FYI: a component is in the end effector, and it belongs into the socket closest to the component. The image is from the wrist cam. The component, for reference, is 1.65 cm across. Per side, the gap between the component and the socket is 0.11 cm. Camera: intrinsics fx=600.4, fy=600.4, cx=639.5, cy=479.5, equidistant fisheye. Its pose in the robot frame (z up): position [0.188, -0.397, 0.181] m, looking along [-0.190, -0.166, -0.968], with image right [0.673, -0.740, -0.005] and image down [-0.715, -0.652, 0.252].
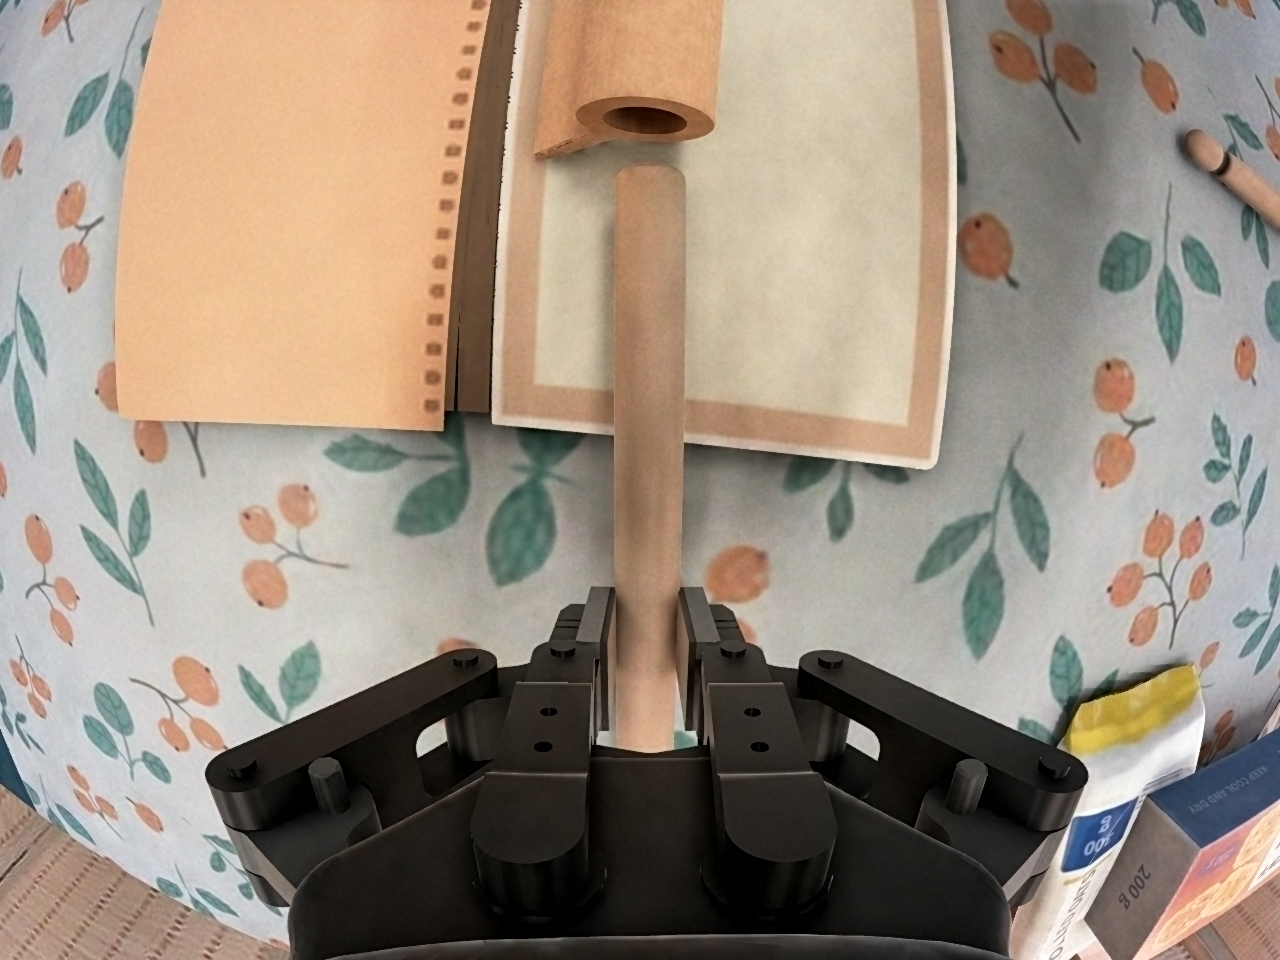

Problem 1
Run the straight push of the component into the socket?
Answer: Not yet. Swing the component's rear end 4° left, pivoting on its leading end. Move the component 2.3 mm left and 8.6 mm toward the camera. Then push it straight in.
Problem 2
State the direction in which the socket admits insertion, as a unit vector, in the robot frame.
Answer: [0.79, 0.61, 0.00]
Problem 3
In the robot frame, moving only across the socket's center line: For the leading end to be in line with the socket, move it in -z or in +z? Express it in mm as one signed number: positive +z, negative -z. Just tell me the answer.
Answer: 8.7
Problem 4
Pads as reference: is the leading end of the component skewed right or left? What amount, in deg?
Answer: 0°
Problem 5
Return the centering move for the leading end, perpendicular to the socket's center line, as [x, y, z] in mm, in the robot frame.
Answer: [-1.3, 1.7, 8.7]
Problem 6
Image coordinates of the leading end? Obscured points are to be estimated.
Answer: (651, 164)
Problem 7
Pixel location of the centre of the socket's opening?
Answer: (644, 121)
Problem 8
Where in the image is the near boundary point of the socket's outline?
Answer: (645, 107)
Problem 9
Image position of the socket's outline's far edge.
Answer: (644, 133)
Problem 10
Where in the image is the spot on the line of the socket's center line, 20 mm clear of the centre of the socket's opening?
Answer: (637, 204)
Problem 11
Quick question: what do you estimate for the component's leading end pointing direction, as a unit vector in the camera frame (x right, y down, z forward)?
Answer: [0.01, -0.97, -0.23]
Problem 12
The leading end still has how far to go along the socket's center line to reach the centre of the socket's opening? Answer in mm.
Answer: 8.0 mm
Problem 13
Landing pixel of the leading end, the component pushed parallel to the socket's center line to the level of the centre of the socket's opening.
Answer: (653, 133)
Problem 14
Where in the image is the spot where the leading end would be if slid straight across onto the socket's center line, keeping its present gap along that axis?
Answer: (641, 153)
